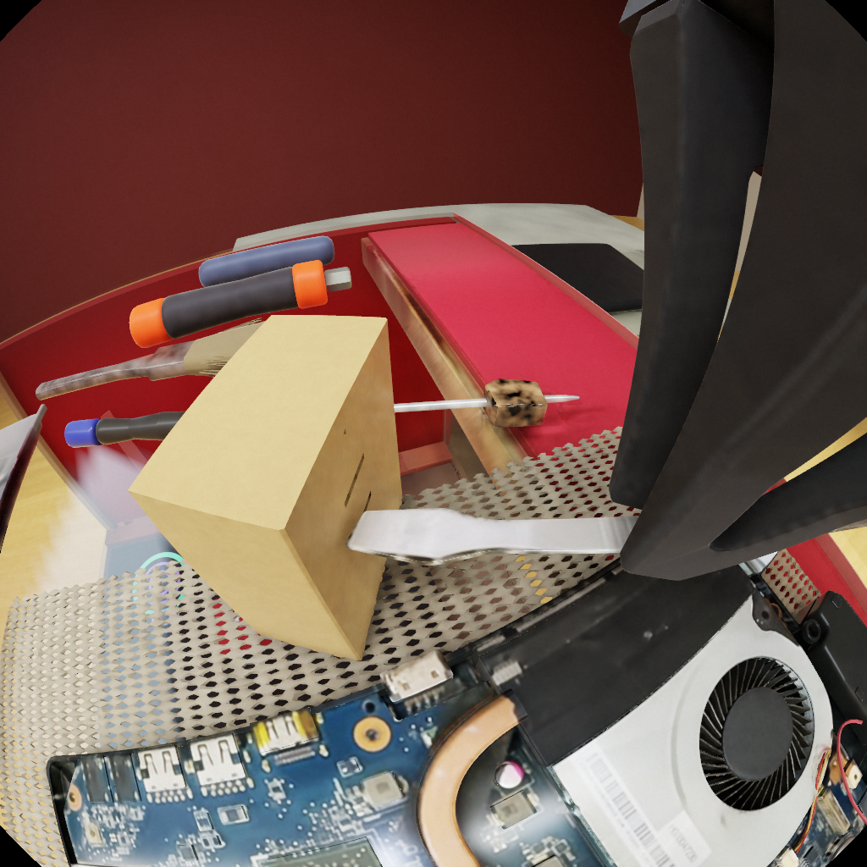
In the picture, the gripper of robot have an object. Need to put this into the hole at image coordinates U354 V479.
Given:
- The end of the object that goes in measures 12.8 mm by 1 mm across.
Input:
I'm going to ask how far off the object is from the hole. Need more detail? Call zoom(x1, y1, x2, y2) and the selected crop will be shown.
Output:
zoom(280, 340, 650, 710)
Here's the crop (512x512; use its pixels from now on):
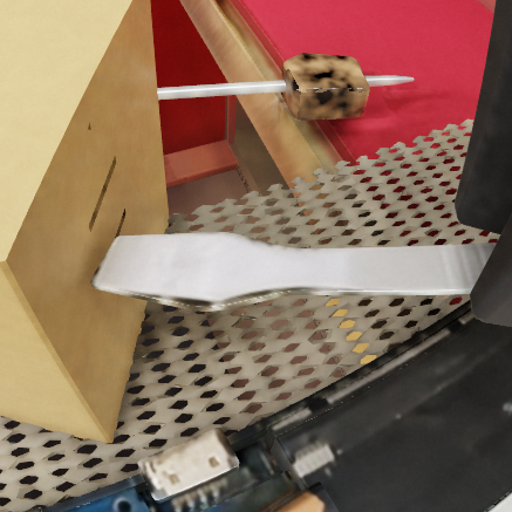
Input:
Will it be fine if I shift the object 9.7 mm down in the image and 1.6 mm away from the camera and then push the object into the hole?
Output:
Not yet. That move goes the wrong way. Tilt the object's back end 6 degrees down in the image and 5 degrees away from the camera, pivoting on its leading end. Turn it 12 degrees counterclockwise, as seen from its back end. Move the object 9.7 mm up in the image and 1.6 mm away from the camera. Then slide it straight in.
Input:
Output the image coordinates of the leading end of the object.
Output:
(98, 261)
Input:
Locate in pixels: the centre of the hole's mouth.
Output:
(103, 192)
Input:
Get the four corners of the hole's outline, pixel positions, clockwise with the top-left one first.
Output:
(115, 154), (116, 162), (90, 233), (88, 226)
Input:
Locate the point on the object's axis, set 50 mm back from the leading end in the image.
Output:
(471, 266)
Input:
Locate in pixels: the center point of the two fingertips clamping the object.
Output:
(499, 270)
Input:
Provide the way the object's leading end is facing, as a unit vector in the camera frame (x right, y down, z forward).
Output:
[-0.98, 0.01, 0.18]
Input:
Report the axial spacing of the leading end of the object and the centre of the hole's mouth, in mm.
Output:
1.3 mm
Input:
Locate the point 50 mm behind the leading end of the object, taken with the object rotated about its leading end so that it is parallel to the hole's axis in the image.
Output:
(459, 302)
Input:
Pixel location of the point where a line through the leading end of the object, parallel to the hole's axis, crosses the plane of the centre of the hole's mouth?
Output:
(90, 259)
